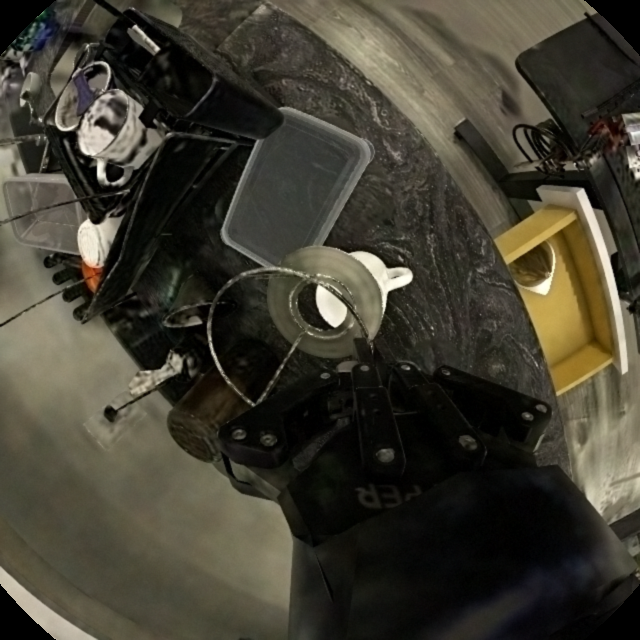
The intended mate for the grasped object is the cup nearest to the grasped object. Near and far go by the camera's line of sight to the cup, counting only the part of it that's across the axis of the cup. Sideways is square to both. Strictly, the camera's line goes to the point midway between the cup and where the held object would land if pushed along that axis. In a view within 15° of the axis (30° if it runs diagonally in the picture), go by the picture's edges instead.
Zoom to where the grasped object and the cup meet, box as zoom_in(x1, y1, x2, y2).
zoom_in(220, 210, 430, 420)
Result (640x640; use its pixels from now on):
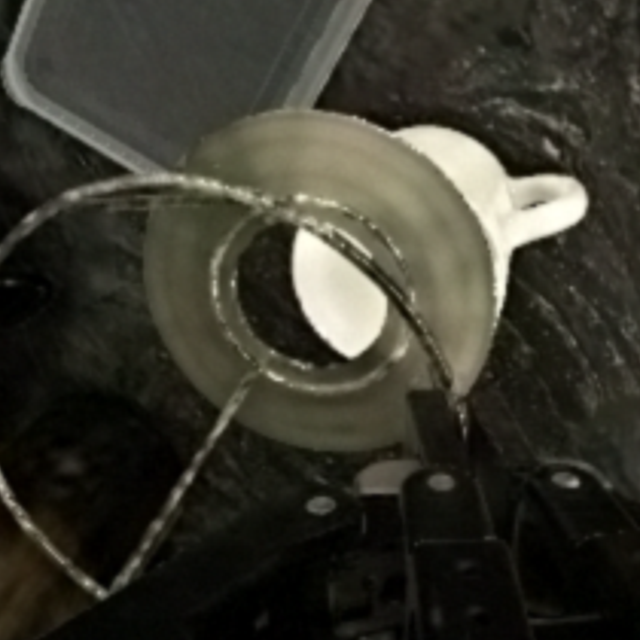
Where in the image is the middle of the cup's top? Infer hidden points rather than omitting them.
(395,277)
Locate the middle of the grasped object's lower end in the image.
(310,293)
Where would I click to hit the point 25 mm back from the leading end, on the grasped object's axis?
(280,332)
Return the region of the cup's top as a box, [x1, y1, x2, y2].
[290, 170, 505, 374]
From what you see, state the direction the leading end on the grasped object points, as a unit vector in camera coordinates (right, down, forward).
[0.30, -0.43, 0.85]
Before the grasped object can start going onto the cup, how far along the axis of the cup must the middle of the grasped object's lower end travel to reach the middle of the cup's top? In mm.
Hard to tell from this far: probably 54 to 86 mm. A closer look would help.
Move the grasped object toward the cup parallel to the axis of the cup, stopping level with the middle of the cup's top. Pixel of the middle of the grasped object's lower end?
(372,204)
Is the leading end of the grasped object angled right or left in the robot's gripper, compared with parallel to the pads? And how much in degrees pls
right, 18.3 deg
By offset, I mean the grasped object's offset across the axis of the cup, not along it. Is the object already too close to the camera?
Yes
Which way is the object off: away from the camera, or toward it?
toward
